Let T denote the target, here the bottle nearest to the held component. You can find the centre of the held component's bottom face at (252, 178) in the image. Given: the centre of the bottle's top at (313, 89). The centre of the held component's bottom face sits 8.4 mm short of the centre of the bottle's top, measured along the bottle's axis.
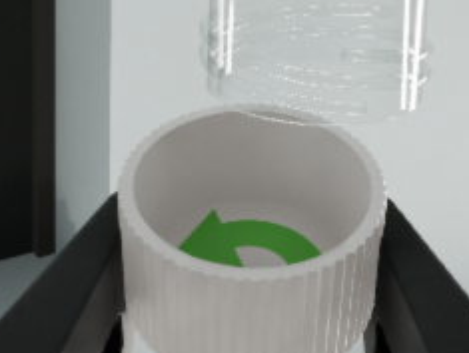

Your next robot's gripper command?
Swing the held component's rear end 14.5° nearer to the camera, pivoting on its leading end. Shift the held component 7.0 mm to the right and 8.9 mm further from the camera. Then push it straight on.
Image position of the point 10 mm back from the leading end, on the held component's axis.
(250, 244)
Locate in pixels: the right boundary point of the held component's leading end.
(386, 186)
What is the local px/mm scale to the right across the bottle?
7.9
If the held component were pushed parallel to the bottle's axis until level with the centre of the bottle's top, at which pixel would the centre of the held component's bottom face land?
(254, 110)
